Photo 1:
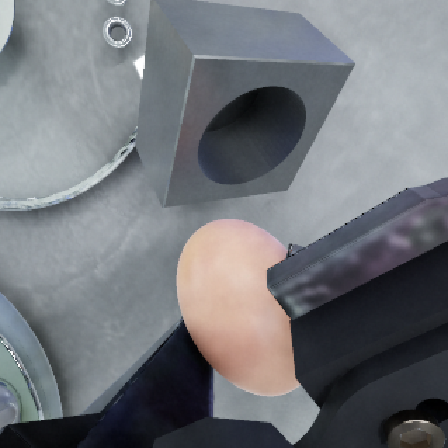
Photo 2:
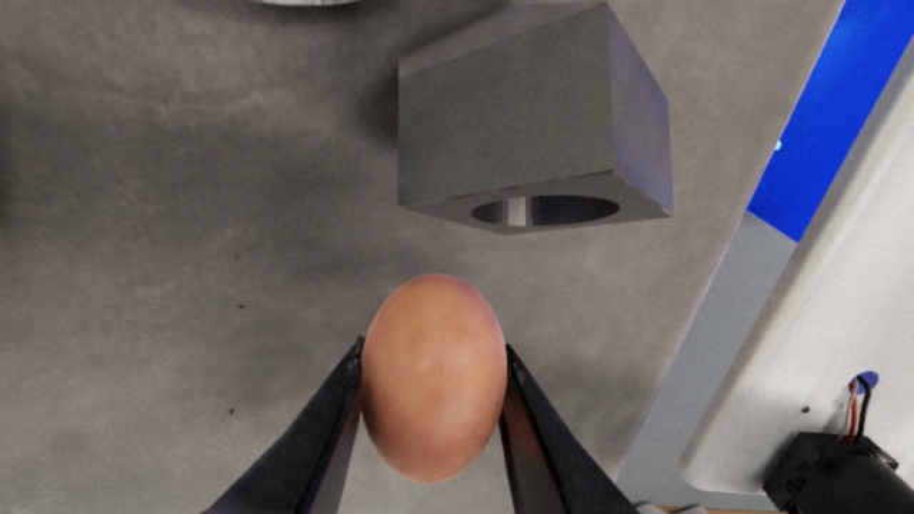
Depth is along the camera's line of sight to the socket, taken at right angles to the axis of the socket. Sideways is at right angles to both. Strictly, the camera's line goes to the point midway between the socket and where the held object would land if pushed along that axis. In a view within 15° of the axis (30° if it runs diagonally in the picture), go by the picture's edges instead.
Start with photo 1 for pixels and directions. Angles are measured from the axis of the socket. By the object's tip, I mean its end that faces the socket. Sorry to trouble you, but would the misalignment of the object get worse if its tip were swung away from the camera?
No

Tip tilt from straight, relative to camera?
11° toward the camera.

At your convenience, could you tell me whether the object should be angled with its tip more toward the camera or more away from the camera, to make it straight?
Away

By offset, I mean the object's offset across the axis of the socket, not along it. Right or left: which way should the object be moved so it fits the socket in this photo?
right

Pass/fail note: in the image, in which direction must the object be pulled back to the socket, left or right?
Right

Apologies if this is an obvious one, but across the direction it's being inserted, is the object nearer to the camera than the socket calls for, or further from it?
further
